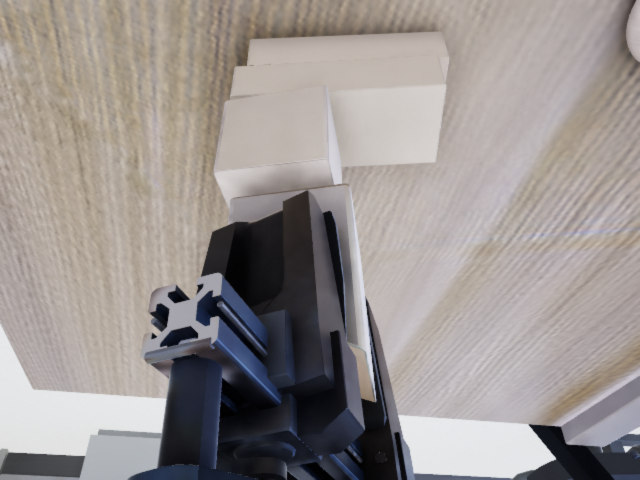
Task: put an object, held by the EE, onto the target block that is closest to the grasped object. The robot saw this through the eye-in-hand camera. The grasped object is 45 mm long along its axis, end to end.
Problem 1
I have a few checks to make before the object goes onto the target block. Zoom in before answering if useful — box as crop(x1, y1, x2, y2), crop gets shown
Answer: crop(120, 80, 430, 390)
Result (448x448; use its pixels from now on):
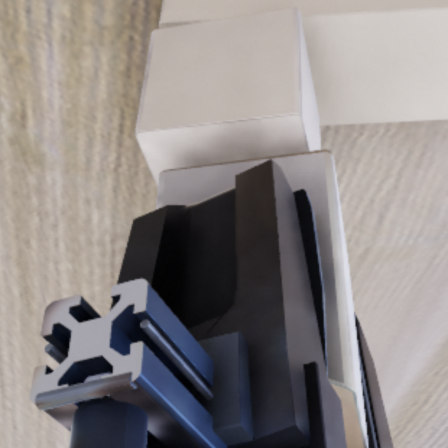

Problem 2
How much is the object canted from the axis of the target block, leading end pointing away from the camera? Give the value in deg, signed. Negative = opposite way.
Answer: 1

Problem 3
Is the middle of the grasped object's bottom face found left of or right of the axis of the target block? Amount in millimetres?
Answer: Right, 4.2 mm

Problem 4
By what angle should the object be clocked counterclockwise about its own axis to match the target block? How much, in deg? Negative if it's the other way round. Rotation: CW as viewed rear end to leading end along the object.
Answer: 1

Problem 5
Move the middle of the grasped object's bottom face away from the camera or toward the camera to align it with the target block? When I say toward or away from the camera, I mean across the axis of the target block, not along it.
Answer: Toward
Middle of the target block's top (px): (235, 182)
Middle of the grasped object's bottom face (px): (257, 216)
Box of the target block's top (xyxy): [132, 110, 325, 242]
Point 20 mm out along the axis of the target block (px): (231, 272)
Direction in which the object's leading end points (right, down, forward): [-0.03, -0.76, 0.64]
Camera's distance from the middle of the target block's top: 14.3 cm
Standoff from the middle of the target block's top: 4.8 mm
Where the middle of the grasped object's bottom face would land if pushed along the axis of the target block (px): (258, 196)
